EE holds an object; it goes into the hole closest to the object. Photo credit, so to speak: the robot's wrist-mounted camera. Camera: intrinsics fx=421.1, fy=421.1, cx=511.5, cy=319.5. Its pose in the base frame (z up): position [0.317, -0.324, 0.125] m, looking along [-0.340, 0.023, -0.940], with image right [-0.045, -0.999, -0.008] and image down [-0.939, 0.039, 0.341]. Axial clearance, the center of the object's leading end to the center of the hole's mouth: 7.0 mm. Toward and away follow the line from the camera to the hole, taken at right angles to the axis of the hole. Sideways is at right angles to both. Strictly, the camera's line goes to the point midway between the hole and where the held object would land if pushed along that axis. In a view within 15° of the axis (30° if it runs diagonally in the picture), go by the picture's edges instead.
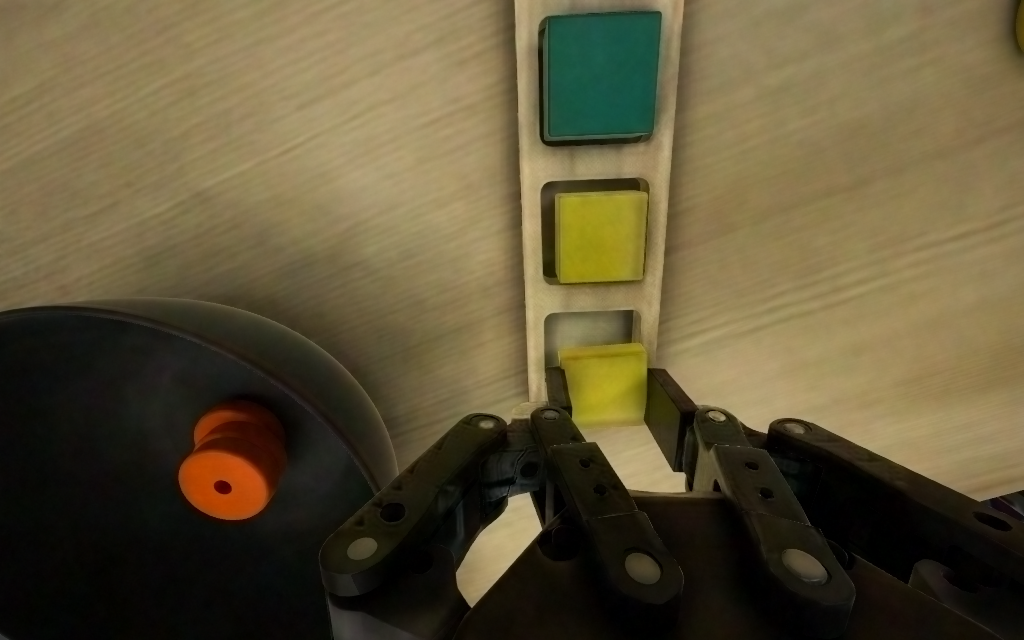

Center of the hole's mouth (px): [591, 355]
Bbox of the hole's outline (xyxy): [543, 309, 642, 398]
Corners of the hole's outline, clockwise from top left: [543, 313], [642, 309], [636, 395], [545, 398]
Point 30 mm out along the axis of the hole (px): [606, 391]
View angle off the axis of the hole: 26.7°
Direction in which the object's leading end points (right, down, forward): [0.03, -0.35, 0.94]
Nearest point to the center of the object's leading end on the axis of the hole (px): [594, 363]
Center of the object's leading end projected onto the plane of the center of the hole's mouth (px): [597, 372]

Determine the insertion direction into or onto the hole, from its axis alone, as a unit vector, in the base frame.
[0.00, 0.00, -1.00]

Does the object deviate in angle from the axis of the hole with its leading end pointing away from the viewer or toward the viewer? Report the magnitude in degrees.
0.0°

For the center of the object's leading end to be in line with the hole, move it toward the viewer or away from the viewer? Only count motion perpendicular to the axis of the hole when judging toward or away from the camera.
Toward

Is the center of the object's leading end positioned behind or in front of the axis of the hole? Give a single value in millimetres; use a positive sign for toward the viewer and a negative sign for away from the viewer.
-8.4

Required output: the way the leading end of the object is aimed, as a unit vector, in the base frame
[0.01, -0.03, -1.00]

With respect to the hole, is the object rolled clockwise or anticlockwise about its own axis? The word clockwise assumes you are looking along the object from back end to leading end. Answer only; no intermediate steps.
Anticlockwise

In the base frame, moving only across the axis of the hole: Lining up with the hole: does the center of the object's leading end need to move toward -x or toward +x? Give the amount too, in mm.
8.0 mm +x

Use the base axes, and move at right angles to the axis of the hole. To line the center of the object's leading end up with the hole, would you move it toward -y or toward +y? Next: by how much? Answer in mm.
2.5 mm +y

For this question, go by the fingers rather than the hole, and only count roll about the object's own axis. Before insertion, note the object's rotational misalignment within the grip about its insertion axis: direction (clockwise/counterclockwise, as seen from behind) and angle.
Counterclockwise, 5.8°

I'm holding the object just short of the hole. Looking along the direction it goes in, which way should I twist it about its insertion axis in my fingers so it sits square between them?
Clockwise
